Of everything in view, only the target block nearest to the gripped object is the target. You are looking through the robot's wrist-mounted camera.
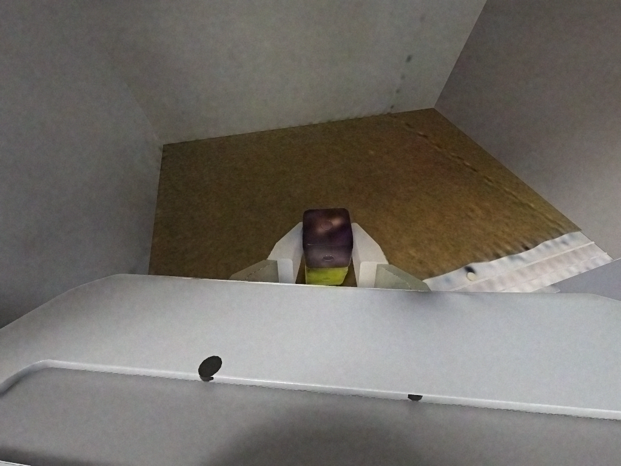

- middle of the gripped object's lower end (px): (326, 250)
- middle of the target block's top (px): (325, 252)
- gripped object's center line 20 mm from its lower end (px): (326, 237)
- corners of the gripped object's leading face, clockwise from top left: (306, 235), (344, 233), (349, 268), (306, 270)
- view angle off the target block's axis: 29°
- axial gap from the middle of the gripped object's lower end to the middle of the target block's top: 2.3 mm
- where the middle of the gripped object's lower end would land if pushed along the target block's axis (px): (326, 252)
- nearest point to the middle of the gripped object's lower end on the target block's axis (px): (325, 250)
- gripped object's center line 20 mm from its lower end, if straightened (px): (328, 238)
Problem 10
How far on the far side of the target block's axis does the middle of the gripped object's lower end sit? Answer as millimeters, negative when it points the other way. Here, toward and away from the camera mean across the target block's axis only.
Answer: 0.1
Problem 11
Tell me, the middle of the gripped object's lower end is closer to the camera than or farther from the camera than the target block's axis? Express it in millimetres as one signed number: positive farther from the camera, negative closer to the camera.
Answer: 0.1
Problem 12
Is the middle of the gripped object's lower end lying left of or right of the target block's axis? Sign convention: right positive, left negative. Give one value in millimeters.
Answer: 0.3
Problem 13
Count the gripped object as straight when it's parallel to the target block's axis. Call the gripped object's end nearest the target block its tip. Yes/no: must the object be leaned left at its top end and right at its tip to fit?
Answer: no
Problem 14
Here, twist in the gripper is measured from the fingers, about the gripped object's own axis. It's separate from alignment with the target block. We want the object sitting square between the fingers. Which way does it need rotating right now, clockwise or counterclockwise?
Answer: It needs rotating clockwise, by 5°.
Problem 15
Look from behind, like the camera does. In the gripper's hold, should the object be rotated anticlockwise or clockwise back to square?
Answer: It should be rotated clockwise by 5 degrees.
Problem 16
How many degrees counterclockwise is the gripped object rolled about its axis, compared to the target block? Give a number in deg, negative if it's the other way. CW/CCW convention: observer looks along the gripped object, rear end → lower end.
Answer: -2
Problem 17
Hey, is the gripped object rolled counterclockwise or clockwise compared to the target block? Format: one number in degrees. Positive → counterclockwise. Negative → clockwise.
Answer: -2
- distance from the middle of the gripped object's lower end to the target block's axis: 0.3 mm
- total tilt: 5°
